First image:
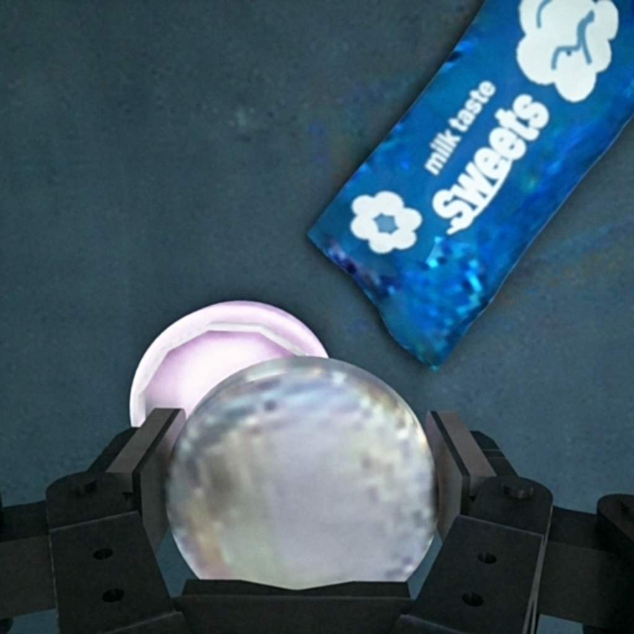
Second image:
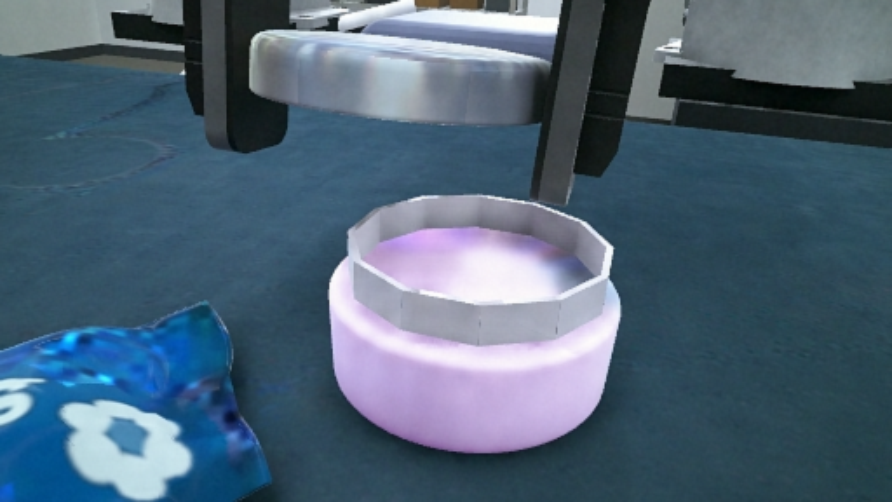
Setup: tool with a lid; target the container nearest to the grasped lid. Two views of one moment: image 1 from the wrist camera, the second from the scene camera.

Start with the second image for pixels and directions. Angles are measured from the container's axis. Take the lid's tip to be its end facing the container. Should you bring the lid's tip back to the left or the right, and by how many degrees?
The right, 3°

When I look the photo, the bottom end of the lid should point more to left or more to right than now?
right

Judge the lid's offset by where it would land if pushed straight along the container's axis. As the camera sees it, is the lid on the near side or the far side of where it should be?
the far side

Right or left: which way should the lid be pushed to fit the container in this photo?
It should be pushed to the right.

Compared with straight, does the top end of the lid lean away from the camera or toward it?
away
